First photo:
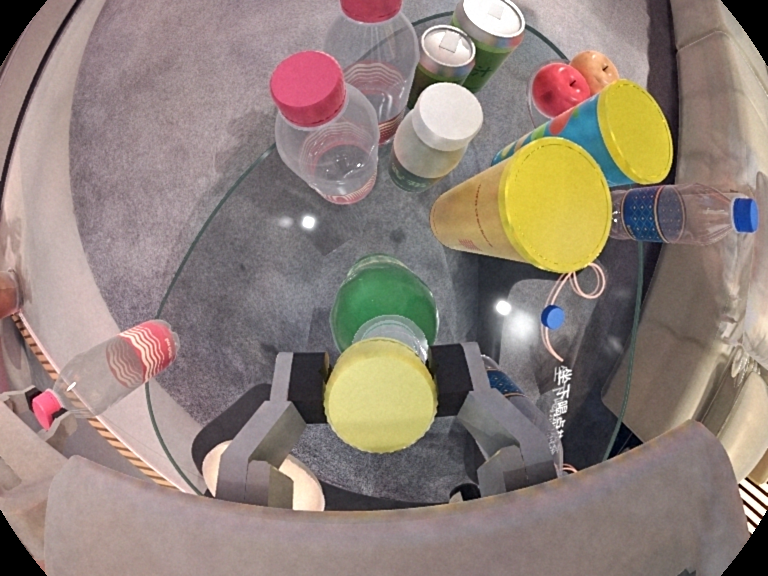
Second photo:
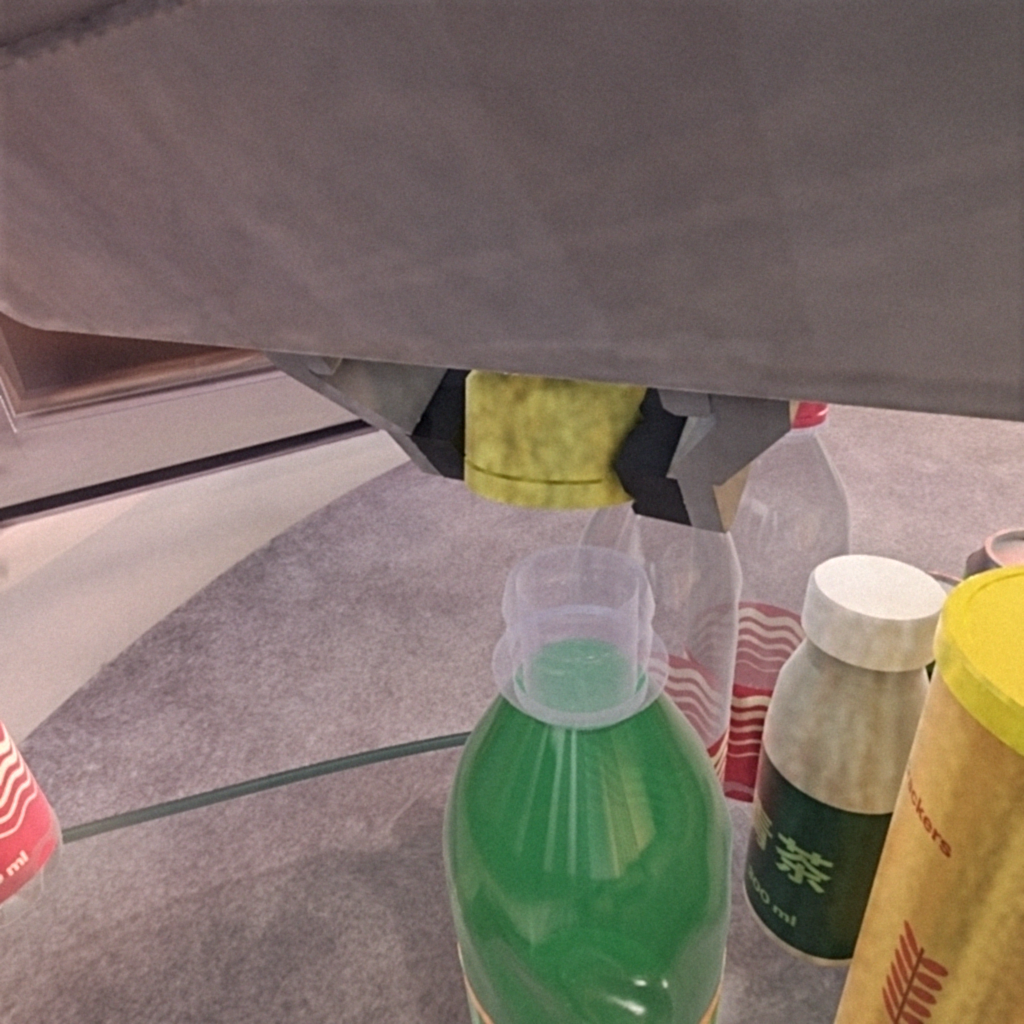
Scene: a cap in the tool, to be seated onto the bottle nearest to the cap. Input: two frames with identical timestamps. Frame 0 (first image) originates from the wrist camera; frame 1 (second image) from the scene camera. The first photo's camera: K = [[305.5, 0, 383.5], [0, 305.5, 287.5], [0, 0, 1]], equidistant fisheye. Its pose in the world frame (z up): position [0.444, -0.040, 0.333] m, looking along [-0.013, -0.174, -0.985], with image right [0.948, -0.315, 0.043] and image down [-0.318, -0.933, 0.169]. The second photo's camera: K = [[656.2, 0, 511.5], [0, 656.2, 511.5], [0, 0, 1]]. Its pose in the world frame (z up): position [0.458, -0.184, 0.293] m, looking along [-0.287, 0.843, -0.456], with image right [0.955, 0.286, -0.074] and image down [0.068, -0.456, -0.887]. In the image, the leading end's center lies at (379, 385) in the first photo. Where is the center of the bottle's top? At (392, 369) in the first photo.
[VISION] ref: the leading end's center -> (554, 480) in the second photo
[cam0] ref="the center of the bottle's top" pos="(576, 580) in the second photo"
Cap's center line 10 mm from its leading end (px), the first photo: (380, 395)
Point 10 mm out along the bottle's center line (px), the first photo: (394, 381)
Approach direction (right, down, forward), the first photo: [-0.04, -0.17, 0.98]
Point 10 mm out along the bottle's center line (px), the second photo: (574, 530)
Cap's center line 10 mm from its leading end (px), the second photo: (557, 423)
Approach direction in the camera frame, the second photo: [0.07, 0.89, 0.46]
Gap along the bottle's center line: 17.2 mm
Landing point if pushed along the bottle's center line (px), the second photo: (558, 565)
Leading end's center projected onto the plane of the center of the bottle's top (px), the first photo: (378, 363)

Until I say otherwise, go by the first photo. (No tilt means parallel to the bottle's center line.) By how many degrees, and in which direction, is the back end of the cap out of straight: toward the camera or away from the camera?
10°, toward the camera

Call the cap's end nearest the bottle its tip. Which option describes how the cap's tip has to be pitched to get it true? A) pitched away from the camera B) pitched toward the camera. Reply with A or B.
B

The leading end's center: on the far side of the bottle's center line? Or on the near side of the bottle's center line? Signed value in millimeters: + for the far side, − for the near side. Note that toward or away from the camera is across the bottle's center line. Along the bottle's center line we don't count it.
-3.2

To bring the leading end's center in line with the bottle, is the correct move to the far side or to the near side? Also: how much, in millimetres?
3.2 mm to the far side

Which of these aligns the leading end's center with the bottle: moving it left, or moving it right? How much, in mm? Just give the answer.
4.9 mm right

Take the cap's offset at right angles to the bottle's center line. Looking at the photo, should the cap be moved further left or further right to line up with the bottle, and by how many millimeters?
Further right, 4.9 mm
